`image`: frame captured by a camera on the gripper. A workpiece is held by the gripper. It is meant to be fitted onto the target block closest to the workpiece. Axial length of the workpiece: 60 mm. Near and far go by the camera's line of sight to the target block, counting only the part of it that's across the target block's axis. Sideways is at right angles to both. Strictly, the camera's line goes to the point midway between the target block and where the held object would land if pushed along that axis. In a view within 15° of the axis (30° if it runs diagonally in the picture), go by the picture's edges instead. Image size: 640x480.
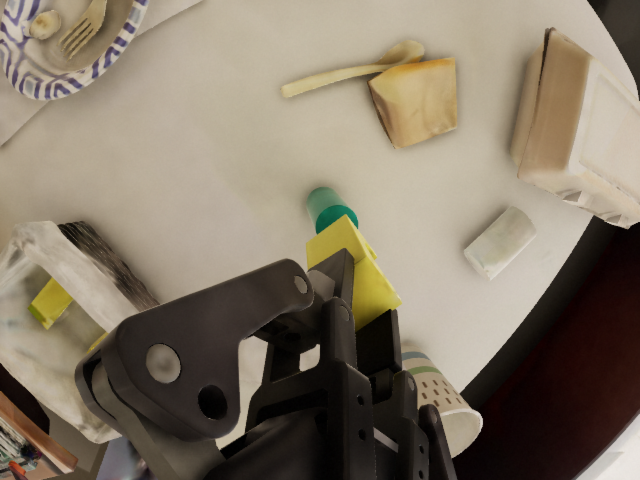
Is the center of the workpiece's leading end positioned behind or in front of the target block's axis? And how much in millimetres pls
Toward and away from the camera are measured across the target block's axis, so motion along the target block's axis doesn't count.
4.2 mm behind

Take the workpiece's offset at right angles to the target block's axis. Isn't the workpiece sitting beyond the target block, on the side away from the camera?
Yes

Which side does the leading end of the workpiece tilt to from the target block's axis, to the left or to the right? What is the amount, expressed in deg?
4 deg right

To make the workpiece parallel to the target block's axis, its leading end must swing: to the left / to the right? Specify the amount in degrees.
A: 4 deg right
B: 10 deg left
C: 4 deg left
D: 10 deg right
C
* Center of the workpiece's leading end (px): (340, 247)
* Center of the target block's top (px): (337, 226)
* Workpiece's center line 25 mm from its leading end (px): (346, 265)
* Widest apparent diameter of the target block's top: 44 px
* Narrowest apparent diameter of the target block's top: 40 px
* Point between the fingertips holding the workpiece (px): (355, 289)
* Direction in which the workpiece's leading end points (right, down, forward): [-0.07, -0.35, 0.93]
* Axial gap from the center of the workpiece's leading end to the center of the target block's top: 21.1 mm
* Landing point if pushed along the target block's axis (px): (333, 235)
